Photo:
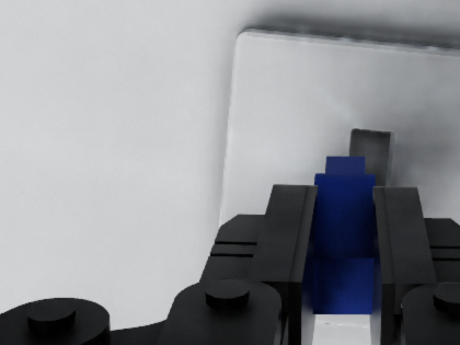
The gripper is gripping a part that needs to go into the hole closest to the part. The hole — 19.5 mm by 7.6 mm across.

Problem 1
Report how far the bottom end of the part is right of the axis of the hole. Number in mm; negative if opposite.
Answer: -4

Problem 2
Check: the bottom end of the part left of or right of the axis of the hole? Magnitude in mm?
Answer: 4 mm left

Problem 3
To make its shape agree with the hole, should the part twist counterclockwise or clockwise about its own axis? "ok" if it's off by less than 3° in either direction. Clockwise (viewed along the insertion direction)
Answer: Clockwise

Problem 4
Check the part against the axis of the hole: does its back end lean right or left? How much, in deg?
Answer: 1° left

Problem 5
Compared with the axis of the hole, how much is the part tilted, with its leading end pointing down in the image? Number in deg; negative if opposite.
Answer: -15

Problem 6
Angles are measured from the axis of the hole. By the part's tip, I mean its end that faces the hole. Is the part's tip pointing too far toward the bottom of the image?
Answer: No

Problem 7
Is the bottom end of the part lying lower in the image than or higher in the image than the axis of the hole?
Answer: Lower

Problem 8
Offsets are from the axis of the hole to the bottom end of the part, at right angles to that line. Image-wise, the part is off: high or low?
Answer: Low
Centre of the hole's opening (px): [367, 186]
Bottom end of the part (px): [345, 204]
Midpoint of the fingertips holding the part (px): [343, 263]
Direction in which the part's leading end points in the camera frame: [-0.01, -0.36, 0.93]
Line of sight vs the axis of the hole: 11°

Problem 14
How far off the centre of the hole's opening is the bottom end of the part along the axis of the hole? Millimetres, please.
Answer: Hard to tell from nearly end-on: about 0 to 17 mm. A look from the side would help.
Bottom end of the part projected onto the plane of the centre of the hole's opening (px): [345, 200]
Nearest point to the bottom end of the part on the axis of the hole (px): [368, 190]
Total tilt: 15°
